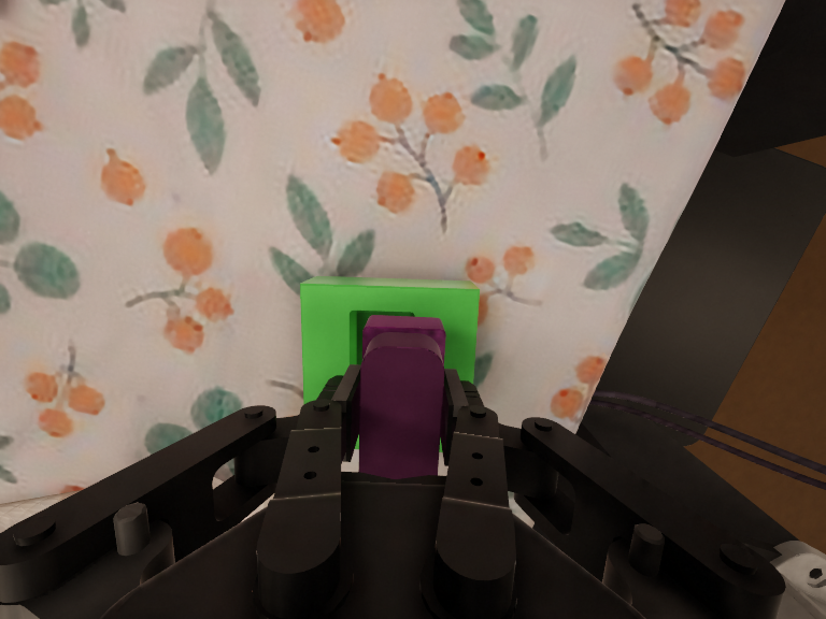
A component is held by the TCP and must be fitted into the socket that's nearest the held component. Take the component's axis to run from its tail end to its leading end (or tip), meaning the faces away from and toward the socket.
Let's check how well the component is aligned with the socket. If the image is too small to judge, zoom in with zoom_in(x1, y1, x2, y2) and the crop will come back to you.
zoom_in(290, 270, 570, 550)
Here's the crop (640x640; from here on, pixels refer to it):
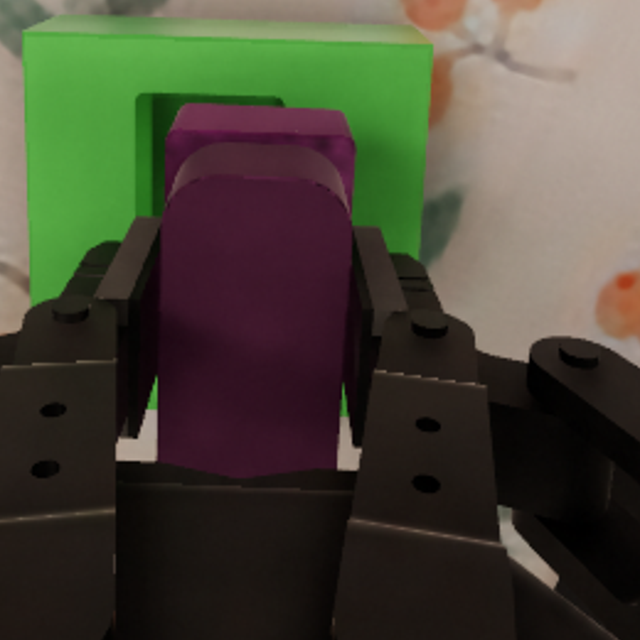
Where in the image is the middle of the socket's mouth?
x=207, y=234
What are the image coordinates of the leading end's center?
x=256, y=263
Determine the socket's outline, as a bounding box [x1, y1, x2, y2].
[134, 91, 285, 367]
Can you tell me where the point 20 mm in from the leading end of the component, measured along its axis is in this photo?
x=253, y=311
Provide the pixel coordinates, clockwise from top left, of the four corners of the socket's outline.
x=134, y=91, x=285, y=96, x=276, y=367, x=135, y=362
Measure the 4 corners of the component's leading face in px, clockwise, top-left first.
x=178, y=102, x=347, y=109, x=327, y=411, x=172, y=406
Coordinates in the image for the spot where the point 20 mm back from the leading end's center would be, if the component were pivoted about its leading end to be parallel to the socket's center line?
x=251, y=310
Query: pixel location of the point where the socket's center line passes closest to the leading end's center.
x=195, y=280
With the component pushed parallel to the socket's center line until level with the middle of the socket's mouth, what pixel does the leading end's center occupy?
x=260, y=219
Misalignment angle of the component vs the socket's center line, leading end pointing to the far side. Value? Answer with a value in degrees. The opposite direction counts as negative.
0
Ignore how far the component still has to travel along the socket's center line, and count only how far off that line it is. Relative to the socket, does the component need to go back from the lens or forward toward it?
Back from the lens, 6 mm.
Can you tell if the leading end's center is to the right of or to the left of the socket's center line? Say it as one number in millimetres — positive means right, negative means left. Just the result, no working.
11
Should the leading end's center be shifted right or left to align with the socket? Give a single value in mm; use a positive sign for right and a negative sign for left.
-11
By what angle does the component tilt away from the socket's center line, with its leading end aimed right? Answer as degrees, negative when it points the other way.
-1
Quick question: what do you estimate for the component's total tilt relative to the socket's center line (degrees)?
1
